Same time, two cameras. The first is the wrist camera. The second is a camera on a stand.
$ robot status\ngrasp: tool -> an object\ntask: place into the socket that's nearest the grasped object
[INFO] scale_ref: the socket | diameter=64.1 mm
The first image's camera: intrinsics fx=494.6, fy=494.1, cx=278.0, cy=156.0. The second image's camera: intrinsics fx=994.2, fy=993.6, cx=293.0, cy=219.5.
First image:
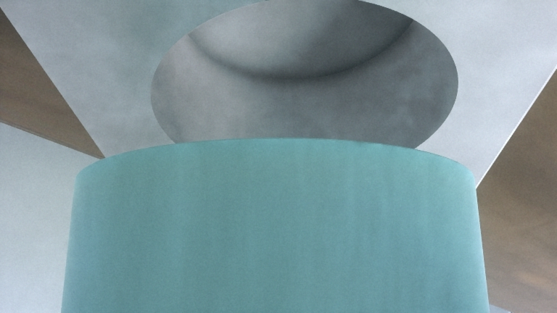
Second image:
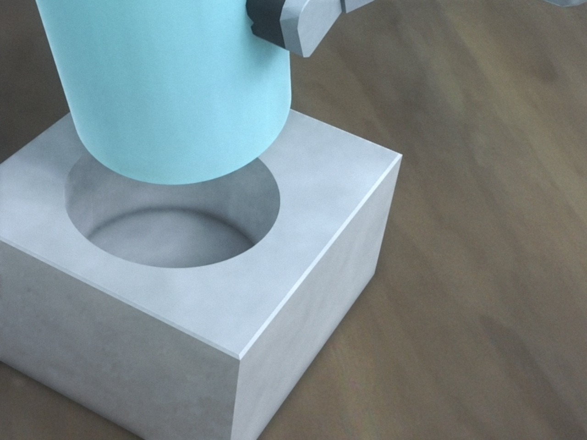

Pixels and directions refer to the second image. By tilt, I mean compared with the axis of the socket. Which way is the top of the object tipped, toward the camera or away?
toward
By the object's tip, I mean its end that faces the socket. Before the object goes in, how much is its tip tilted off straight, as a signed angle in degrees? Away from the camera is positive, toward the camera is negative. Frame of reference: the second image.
+12°
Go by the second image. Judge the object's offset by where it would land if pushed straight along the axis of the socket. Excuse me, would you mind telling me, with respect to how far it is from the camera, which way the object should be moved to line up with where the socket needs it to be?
Nearer the camera
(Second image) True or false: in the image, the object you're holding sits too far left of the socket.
False
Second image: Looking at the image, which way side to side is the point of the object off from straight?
Right
